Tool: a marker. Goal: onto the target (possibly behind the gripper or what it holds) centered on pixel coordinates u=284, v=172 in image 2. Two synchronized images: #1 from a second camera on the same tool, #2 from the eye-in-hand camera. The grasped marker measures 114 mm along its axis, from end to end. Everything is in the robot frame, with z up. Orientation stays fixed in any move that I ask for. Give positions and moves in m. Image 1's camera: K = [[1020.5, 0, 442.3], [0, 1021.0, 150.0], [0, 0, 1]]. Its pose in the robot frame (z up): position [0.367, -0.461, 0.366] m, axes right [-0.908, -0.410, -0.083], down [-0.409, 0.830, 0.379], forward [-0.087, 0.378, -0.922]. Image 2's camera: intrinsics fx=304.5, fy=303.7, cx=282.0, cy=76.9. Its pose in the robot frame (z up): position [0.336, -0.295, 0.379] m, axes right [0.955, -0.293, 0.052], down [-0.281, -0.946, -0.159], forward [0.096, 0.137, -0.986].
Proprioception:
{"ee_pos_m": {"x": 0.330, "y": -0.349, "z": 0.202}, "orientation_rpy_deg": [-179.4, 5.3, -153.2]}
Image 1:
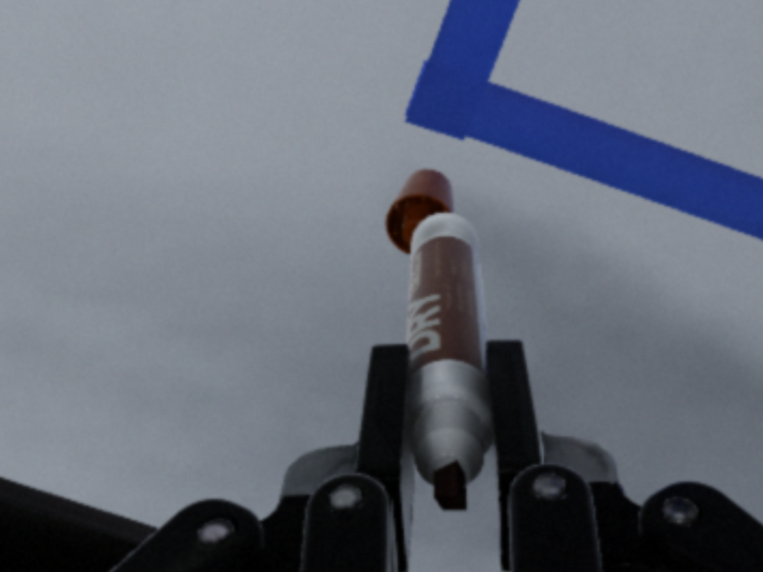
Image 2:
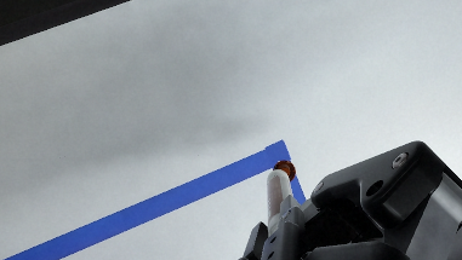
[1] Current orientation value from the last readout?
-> [-179.4, 5.3, -153.2]

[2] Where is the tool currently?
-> {"x": 0.330, "y": -0.349, "z": 0.202}

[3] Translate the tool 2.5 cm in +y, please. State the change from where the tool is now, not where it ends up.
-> {"x": 0.000, "y": 0.025, "z": 0.000}
